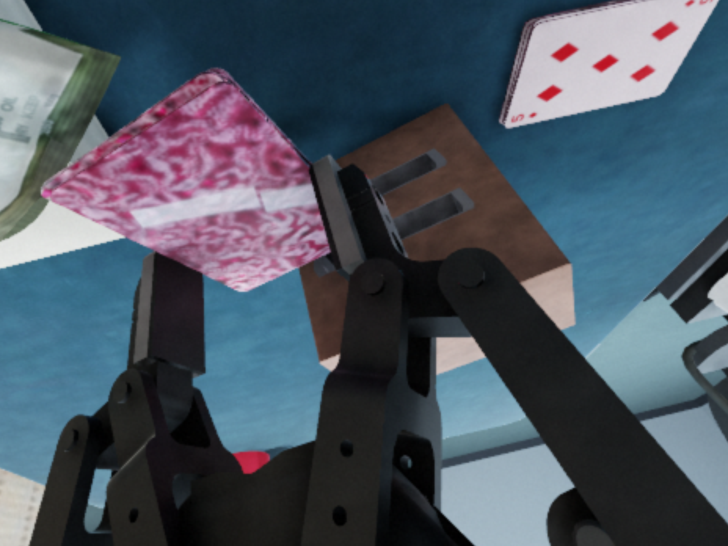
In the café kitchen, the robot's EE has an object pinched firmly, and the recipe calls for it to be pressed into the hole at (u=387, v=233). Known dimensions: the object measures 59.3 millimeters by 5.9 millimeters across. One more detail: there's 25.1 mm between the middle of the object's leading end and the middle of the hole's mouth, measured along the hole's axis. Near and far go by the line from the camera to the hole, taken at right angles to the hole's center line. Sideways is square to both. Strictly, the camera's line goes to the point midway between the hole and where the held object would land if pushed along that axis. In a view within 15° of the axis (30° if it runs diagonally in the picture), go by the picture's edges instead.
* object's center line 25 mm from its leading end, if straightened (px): (269, 226)
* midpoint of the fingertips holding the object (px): (249, 227)

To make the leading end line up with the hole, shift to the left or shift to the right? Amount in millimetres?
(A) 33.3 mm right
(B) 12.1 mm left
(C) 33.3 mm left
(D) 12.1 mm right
A

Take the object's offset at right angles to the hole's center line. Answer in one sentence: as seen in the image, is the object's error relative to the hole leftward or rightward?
Its error is leftward.

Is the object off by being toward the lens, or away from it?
Toward the lens, 1.3 mm.

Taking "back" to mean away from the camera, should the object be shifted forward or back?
back
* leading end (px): (302, 258)
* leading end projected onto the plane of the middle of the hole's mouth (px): (329, 284)

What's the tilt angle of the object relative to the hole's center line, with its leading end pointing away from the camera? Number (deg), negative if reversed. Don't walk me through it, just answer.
5
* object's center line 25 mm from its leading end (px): (267, 234)
